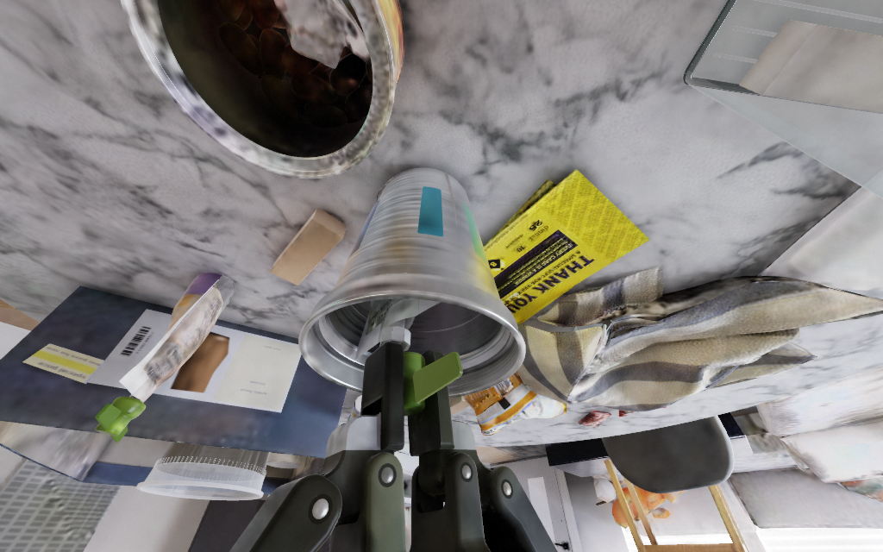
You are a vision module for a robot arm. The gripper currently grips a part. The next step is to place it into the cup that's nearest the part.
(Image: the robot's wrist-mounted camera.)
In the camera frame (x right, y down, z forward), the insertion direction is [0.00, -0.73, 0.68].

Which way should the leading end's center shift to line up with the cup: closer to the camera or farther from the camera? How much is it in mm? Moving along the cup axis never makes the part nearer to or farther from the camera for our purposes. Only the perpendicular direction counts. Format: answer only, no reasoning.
5.7 mm farther
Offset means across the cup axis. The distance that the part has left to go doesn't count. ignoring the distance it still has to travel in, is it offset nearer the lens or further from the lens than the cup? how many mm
nearer the lens, 5.7 mm
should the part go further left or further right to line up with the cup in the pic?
further right
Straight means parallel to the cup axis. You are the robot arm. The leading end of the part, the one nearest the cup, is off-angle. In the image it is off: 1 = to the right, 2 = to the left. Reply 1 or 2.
2
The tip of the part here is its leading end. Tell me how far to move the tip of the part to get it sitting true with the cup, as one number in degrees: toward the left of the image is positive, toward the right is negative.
-10°
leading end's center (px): [403, 358]
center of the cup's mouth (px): [414, 360]
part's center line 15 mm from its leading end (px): [406, 393]
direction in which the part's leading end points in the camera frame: [-0.17, -0.76, 0.63]
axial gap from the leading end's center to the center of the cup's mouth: 2.1 mm
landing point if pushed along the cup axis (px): [403, 354]
